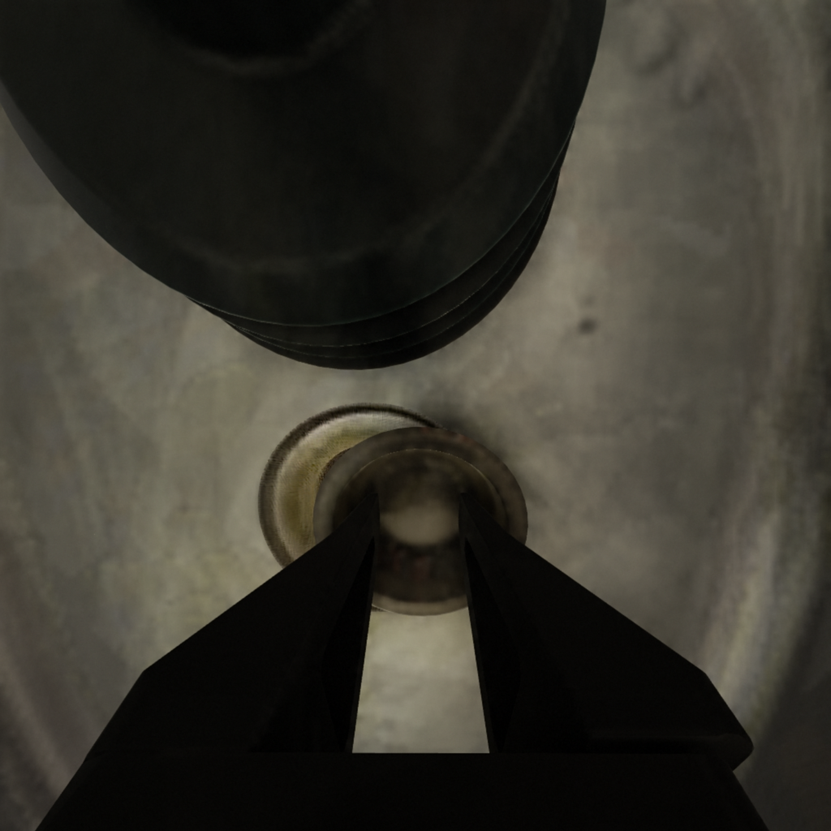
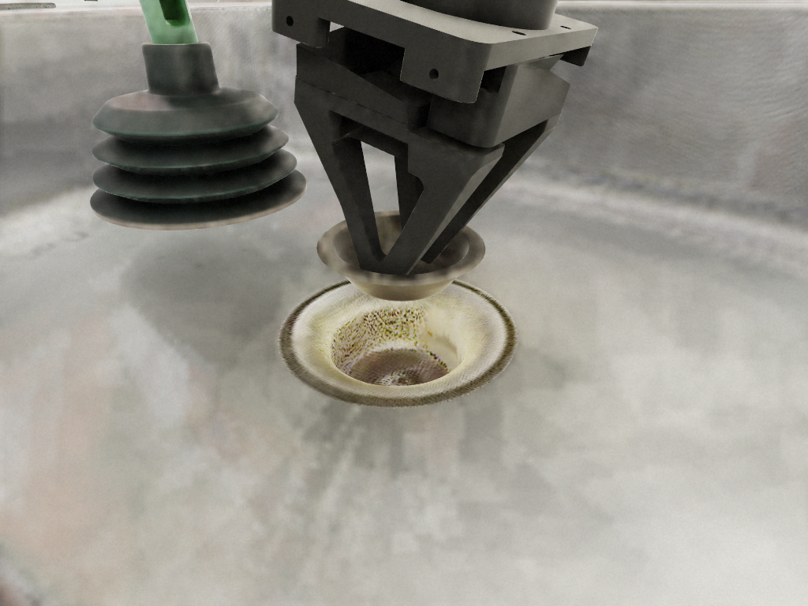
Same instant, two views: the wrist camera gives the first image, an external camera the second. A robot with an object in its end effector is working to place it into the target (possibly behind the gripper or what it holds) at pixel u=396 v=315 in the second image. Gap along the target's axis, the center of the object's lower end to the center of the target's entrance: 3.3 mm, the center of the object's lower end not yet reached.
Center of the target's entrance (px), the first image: (365, 525)
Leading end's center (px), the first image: (420, 502)
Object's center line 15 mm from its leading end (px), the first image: (419, 526)
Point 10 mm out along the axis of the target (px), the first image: (360, 540)
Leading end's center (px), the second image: (401, 278)
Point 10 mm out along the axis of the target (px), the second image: (395, 293)
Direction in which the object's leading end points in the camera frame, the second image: [-0.01, 0.84, 0.54]
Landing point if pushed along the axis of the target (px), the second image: (401, 285)
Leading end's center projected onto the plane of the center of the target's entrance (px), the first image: (420, 498)
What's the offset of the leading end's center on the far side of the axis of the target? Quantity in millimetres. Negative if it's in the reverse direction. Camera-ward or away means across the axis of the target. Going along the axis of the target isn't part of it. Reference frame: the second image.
25
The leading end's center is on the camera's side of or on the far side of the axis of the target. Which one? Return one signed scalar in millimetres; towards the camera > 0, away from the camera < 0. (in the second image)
-25
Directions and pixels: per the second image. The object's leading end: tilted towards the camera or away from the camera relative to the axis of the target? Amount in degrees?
Away, 1.4 degrees
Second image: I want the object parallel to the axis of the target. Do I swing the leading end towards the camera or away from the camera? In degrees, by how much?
Towards, 1.4 degrees
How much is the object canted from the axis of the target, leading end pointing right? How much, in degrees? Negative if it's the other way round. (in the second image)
-1.3
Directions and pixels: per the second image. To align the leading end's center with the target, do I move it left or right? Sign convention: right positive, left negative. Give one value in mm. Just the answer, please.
-2
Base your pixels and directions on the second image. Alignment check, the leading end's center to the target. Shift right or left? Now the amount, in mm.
Left, 2 mm
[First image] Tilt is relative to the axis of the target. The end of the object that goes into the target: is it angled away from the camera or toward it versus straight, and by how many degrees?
Toward the camera, 1.9°
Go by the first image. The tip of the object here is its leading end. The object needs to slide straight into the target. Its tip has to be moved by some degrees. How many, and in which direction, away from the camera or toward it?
1.9 degrees, away from the camera.
